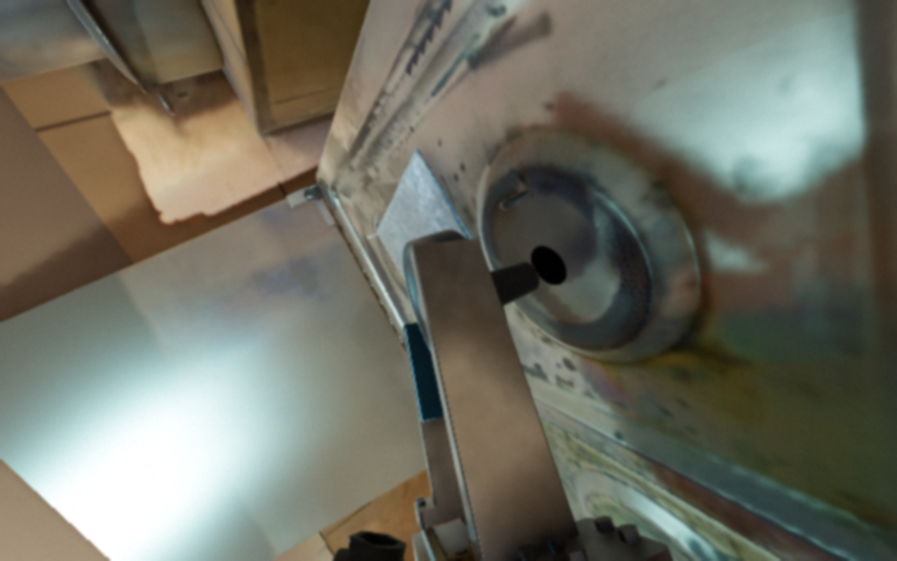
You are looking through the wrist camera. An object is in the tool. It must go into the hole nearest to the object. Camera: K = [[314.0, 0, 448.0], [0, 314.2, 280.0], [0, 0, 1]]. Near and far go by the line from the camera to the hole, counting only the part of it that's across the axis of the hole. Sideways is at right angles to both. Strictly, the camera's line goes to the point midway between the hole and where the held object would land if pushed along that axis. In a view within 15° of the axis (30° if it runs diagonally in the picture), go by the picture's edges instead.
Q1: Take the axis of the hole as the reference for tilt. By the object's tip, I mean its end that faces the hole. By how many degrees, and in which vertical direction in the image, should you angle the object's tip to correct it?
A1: 11° up
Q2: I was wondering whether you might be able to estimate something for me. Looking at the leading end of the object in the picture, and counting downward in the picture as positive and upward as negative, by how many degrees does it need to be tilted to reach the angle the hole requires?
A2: -11°
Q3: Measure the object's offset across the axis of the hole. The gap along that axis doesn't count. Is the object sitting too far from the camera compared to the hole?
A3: Yes
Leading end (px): [530, 275]
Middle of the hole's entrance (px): [547, 265]
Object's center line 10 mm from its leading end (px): [512, 282]
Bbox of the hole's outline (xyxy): [530, 245, 566, 284]
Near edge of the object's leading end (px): [537, 270]
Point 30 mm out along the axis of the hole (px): [503, 296]
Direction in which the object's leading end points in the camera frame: [0.89, -0.32, 0.33]
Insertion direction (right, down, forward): [0.79, -0.48, 0.39]
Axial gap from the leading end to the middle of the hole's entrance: 10.3 mm
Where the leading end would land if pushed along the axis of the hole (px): [544, 265]
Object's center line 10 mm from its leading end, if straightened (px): [515, 286]
